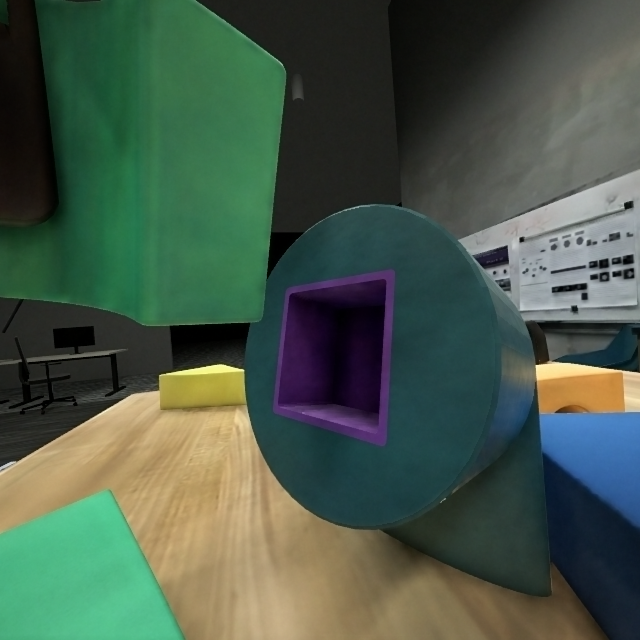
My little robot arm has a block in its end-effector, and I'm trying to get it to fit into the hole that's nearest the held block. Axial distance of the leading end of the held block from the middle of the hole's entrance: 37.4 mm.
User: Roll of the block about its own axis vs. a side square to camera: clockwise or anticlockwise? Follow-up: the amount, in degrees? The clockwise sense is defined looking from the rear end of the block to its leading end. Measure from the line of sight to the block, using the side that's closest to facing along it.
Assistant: Anticlockwise, 7.5°
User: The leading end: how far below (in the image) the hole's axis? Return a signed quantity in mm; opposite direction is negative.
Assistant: -26
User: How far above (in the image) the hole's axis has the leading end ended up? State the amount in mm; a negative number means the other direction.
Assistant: 26
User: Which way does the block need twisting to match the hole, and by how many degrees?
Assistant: Counterclockwise, 16.6°
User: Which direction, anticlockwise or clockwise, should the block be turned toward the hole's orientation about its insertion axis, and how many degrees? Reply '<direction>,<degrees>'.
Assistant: anticlockwise,16.6
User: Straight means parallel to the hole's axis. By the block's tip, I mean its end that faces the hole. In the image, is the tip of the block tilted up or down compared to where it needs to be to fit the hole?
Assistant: up
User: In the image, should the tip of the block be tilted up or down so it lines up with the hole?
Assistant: down
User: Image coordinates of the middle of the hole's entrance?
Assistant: (324, 350)
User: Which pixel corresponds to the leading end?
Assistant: (229, 211)
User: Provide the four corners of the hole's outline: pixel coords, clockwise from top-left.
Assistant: (289, 293), (386, 277), (377, 435), (277, 406)
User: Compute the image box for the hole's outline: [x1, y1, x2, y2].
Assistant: [277, 277, 386, 435]
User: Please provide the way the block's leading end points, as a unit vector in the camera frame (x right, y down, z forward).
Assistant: [0.73, -0.03, 0.69]
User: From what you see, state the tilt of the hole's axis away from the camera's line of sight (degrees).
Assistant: 43.0°
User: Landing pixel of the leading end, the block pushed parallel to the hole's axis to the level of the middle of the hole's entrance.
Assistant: (342, 266)
